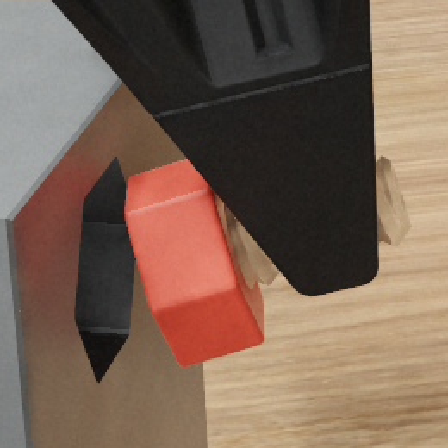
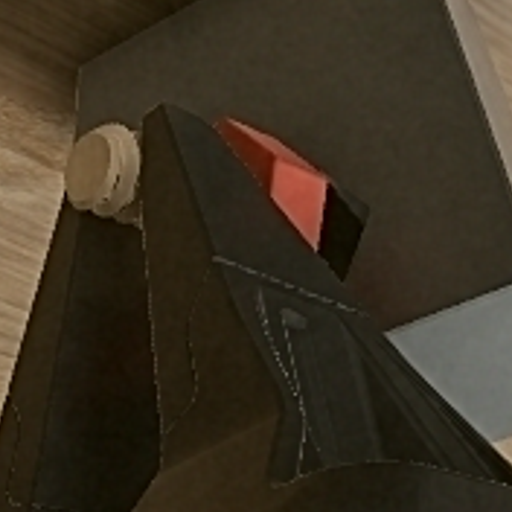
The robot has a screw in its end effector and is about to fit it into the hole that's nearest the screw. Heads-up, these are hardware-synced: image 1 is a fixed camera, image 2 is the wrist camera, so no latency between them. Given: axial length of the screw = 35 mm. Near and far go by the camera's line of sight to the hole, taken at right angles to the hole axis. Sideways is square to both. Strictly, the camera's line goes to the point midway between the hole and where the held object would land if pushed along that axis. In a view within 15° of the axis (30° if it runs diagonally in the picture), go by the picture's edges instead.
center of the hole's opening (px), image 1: [107, 269]
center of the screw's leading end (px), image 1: [152, 272]
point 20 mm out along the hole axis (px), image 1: [250, 277]
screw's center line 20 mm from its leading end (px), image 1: [293, 229]
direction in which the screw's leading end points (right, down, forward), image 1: [-0.95, 0.30, 0.11]
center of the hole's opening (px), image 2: [282, 246]
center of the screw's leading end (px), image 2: [262, 223]
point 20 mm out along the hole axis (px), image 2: [216, 173]
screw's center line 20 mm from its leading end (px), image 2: [170, 191]
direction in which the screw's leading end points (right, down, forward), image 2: [0.71, 0.25, 0.66]
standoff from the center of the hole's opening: 6 mm
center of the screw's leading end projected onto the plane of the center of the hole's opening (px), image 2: [282, 246]
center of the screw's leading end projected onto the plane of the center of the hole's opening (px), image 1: [107, 270]

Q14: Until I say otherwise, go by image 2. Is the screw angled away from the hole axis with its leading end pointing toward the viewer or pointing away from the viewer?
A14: away

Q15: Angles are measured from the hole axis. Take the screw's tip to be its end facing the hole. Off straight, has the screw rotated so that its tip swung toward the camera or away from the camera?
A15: Away from the camera

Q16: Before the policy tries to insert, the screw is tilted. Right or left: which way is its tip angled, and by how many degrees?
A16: Right, 19 degrees

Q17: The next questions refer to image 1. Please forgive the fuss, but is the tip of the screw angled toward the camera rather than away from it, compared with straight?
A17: Yes

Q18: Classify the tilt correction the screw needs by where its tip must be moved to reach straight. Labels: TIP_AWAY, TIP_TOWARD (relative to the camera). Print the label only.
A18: TIP_AWAY

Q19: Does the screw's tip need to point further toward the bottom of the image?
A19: No
